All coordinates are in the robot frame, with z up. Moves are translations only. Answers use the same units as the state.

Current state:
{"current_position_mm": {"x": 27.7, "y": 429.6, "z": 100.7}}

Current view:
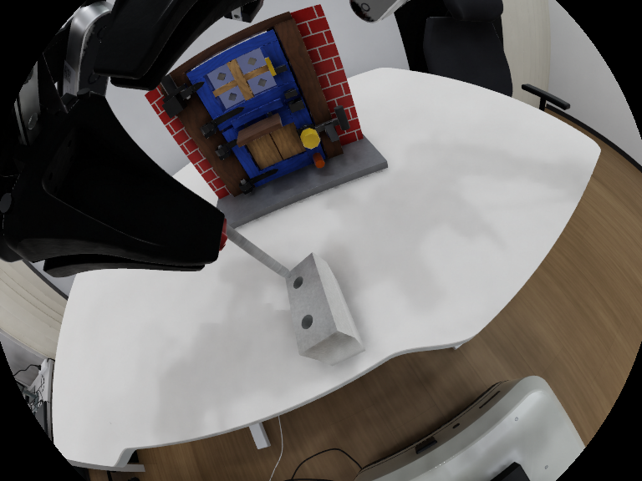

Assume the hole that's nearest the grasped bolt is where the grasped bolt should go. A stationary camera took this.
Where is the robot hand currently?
{"x": 27.7, "y": 429.6, "z": 100.7}
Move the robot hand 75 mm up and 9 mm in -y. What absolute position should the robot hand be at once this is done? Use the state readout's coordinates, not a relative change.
{"x": 27.7, "y": 420.6, "z": 175.7}
